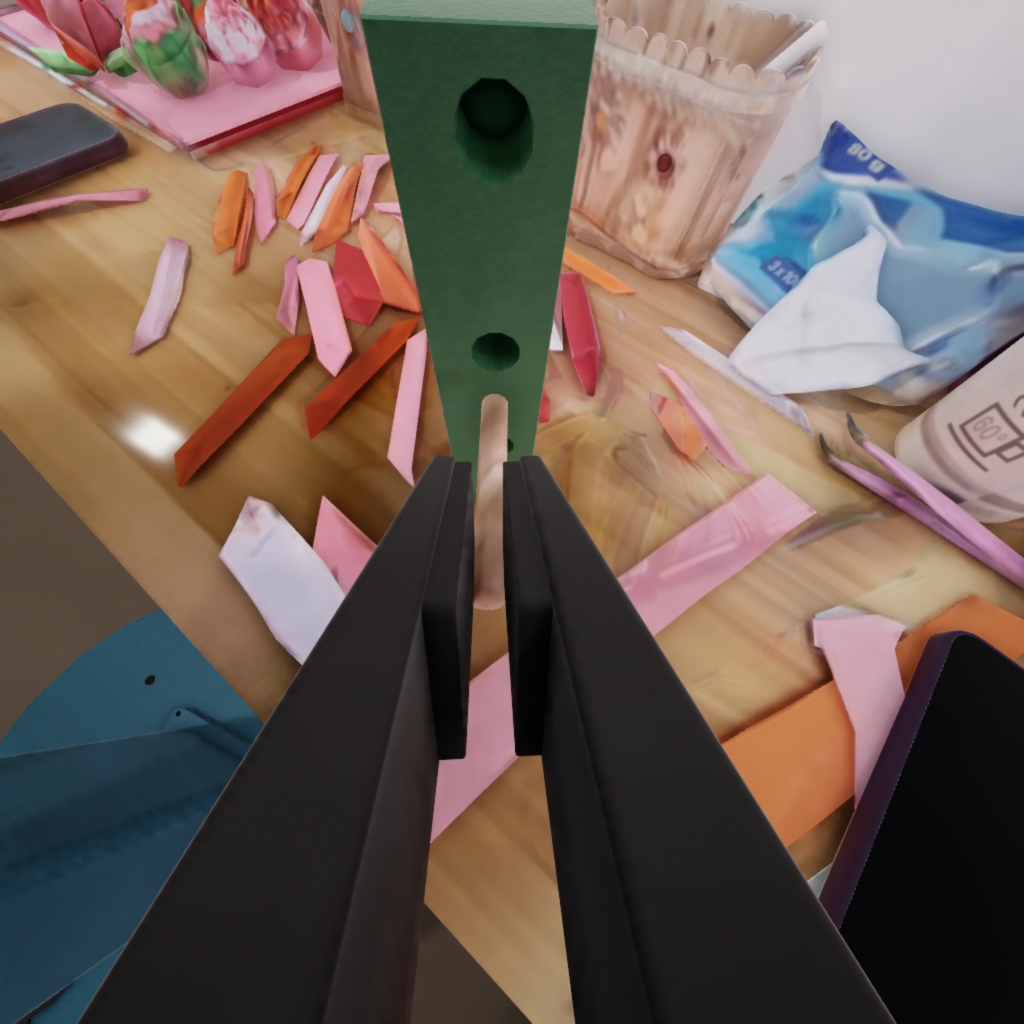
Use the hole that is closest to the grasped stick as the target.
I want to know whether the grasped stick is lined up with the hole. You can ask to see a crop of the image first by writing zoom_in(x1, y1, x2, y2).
zoom_in(370, 280, 590, 500)
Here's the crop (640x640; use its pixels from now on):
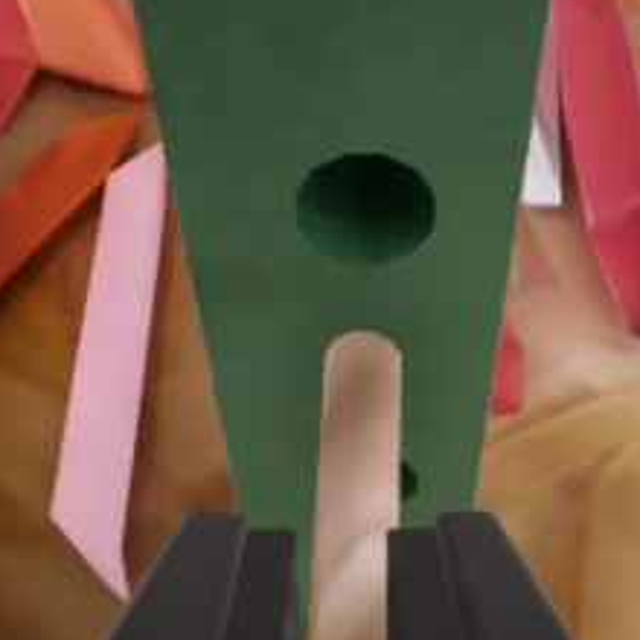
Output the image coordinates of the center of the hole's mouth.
(365, 212)
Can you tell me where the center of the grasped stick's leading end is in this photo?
(363, 356)
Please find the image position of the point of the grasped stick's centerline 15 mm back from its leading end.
(358, 480)
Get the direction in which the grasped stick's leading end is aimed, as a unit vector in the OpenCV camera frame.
[0.00, -0.85, 0.53]
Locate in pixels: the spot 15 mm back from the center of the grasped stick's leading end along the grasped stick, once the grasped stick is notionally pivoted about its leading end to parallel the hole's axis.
(362, 496)
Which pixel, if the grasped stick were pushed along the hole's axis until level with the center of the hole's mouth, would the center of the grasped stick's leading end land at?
(364, 257)
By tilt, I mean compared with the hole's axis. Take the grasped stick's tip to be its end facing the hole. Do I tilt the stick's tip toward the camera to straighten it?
Yes.
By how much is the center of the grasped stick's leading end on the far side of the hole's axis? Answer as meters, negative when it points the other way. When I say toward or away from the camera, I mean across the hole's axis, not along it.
0.0055
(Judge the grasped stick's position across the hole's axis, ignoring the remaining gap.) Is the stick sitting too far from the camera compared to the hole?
Yes
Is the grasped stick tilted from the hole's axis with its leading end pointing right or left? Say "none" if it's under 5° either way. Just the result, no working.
none
